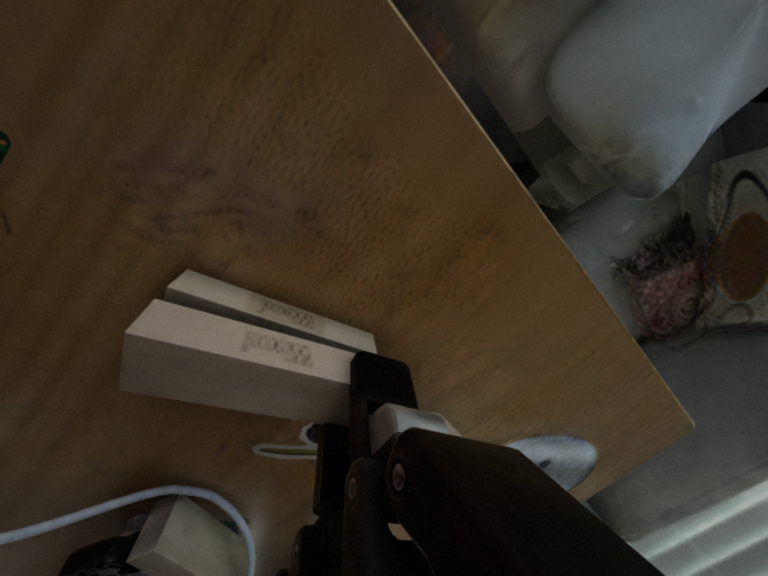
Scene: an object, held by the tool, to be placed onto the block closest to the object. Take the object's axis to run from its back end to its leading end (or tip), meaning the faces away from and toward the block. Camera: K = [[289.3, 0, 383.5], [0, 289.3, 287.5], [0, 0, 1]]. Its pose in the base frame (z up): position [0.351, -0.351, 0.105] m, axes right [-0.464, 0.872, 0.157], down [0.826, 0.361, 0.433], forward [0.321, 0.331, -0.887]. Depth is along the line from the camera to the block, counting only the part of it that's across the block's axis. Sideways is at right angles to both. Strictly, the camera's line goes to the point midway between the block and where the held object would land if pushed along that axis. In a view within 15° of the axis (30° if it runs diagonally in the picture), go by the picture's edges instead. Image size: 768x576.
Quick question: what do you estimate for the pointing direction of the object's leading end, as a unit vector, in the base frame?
[-0.14, -0.04, -0.99]
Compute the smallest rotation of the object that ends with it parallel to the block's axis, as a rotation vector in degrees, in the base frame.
[2, -8, 0]
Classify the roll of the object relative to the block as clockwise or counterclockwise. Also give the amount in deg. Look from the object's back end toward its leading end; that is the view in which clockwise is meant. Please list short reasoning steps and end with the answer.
Across its leading end, its midline runs from [150, 326] to [367, 379]
Matched to the block, that would run from [150, 325] to [366, 380]
So it's rolled about 1° counterclockwise
Answer: Counterclockwise, 1°
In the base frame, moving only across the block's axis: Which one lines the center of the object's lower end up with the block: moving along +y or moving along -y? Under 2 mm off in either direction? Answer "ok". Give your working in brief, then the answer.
Move right ≈ -0.4 mm, along [-0.11, 0.99, 0.00]
Move farther from the camera ≈ 0.2 mm, along [0.99, 0.11, 0.00]
y: -0.4 × 0.99 + 0.2 × 0.11 = -0.4 mm
Answer: ok
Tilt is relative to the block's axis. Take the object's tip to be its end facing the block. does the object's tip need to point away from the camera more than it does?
yes
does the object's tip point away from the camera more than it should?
no
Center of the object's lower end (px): [272, 356]
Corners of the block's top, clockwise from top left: [165, 284], [379, 354], [352, 399], [148, 346]
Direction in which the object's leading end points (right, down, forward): [-0.12, -0.56, 0.82]
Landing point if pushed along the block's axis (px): [274, 350]
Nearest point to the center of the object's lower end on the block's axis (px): [271, 356]
